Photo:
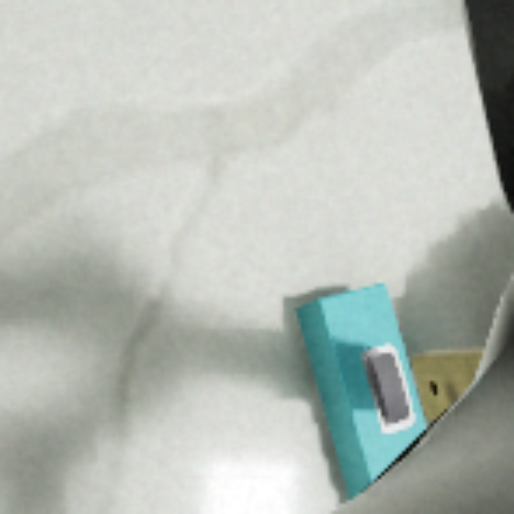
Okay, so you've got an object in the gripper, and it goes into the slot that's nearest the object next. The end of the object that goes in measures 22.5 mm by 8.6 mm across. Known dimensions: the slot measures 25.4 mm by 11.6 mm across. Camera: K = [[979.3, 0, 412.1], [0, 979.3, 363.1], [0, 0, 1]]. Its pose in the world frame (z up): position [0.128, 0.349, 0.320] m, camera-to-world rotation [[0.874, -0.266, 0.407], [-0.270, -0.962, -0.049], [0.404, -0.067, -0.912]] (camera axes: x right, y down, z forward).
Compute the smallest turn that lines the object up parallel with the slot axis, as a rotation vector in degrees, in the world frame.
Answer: [-3, 1, 0]

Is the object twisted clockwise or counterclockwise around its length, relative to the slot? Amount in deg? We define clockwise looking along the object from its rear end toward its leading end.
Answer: Counterclockwise, 0.2°

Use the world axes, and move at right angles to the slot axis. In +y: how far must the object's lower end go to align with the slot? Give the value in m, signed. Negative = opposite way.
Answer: 0.0003

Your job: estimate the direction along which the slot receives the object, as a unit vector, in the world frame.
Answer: [0.00, 0.00, -1.00]

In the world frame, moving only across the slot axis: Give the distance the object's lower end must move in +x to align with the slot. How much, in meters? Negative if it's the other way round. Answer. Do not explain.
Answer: -0.0015

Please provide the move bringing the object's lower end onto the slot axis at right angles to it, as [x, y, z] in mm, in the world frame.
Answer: [-1.5, 0.3, 0.0]

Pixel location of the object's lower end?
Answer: (426, 384)

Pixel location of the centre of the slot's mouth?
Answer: (389, 388)

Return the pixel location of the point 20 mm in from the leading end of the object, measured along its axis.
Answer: (453, 384)

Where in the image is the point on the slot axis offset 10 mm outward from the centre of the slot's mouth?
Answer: (400, 387)

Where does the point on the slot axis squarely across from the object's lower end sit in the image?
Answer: (422, 384)

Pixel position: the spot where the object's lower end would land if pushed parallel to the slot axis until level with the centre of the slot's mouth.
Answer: (393, 388)
